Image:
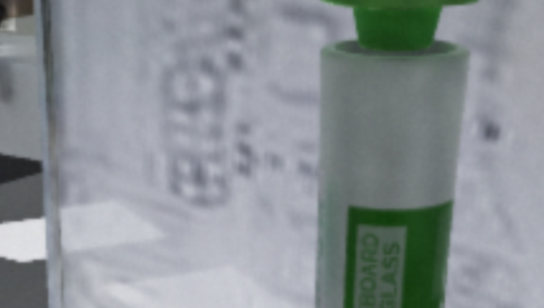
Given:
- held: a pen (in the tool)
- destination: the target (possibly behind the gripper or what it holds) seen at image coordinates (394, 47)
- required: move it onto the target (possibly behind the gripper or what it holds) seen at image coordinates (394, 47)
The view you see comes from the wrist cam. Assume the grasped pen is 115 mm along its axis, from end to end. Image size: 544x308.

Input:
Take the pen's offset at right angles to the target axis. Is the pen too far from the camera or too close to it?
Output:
Too far from the camera, by 3 mm.
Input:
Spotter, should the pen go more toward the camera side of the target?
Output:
Yes
